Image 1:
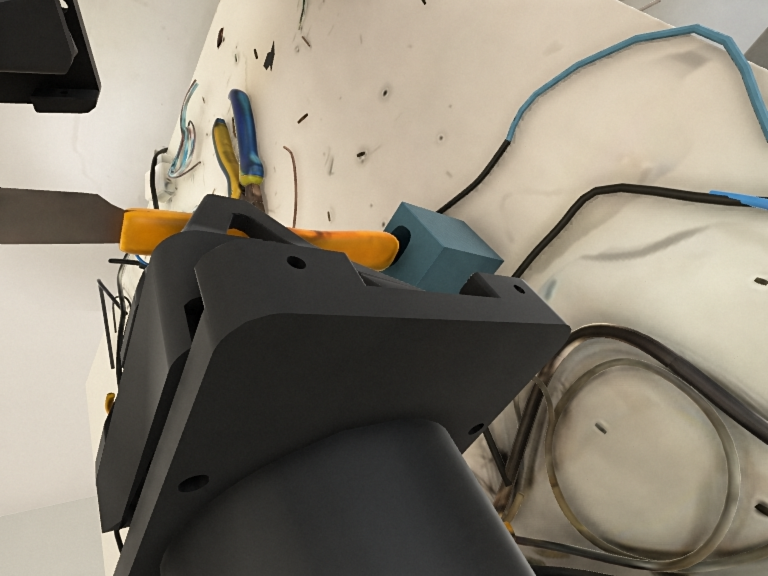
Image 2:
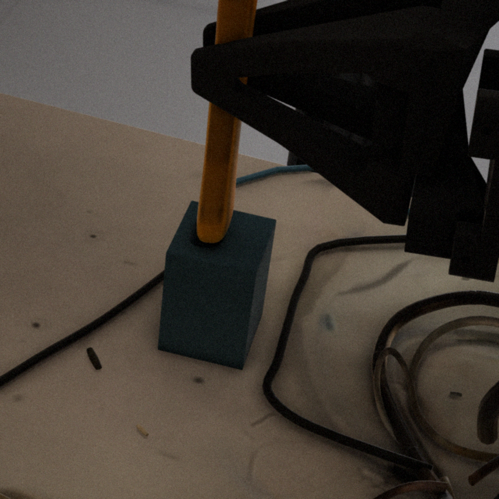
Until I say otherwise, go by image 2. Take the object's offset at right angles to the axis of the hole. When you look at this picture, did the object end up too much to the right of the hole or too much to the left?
right
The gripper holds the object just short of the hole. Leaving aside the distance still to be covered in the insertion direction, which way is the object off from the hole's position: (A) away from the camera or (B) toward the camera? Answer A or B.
B
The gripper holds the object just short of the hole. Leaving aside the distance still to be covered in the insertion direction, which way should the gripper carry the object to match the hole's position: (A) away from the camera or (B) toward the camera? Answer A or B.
A
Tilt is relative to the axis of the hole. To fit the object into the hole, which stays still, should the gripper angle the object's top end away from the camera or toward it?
Angle the top end 5 degrees away from the camera.
